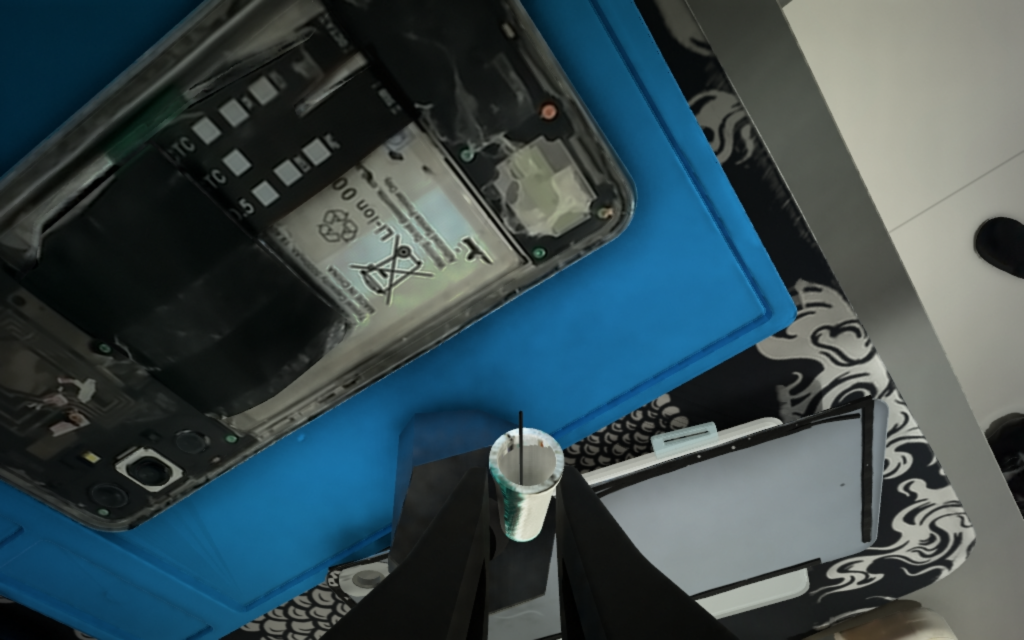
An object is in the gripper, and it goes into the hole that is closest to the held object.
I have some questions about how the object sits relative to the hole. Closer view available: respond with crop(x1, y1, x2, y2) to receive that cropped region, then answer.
crop(410, 350, 670, 610)
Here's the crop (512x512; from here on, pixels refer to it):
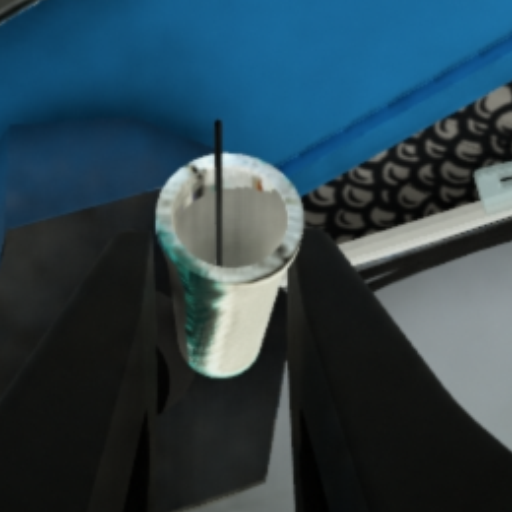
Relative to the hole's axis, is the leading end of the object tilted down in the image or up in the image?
Down
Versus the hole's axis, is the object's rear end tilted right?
No
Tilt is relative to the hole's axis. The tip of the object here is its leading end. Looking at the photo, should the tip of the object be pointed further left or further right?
It should be pointed further left.
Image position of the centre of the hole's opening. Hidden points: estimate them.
(133, 350)
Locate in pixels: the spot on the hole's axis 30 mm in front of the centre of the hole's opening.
(180, 280)
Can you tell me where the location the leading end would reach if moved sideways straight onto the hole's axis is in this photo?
(143, 337)
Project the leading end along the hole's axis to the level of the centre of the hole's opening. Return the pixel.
(206, 355)
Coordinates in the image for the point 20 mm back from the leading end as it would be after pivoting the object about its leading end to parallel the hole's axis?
(264, 295)
